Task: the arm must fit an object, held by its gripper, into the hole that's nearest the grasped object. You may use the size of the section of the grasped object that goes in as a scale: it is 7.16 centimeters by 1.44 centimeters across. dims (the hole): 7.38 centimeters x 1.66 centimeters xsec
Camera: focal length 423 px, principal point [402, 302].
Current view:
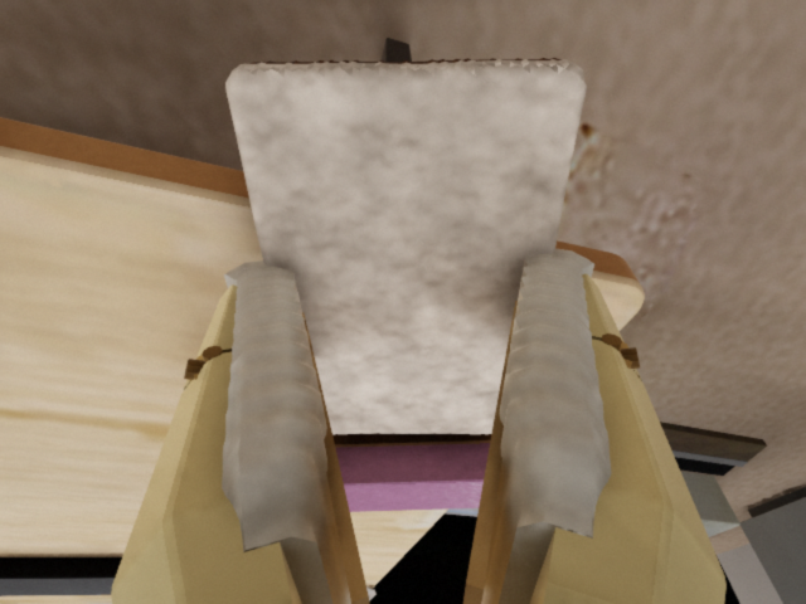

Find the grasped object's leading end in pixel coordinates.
[409, 422]
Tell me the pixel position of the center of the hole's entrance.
[393, 421]
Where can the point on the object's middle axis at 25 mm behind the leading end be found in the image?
[408, 365]
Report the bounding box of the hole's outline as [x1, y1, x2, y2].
[283, 397, 503, 446]
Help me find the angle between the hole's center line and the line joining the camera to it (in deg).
29
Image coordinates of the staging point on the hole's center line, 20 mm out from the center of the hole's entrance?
[390, 389]
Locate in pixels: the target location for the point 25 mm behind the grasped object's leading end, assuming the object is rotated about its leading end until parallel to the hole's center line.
[408, 379]
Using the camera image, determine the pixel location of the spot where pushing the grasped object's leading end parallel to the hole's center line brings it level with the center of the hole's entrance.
[409, 429]
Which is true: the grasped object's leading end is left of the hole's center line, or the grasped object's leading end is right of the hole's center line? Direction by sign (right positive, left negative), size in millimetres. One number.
5.6
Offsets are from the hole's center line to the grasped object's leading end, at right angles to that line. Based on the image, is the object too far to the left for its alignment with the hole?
No
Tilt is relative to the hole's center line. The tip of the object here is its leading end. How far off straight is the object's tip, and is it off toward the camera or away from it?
12°, toward the camera
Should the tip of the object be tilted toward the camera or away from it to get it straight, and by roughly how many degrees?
Away from the camera, 12°
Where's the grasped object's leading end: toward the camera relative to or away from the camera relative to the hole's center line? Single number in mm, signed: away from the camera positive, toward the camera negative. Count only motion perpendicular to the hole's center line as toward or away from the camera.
-3.4
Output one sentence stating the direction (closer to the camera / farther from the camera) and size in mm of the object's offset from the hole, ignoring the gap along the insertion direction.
The object is 3.4 mm closer to the camera.
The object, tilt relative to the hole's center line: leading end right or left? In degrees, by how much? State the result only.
1 degree left
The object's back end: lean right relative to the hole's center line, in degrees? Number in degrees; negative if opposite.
1
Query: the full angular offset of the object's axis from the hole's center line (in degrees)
12
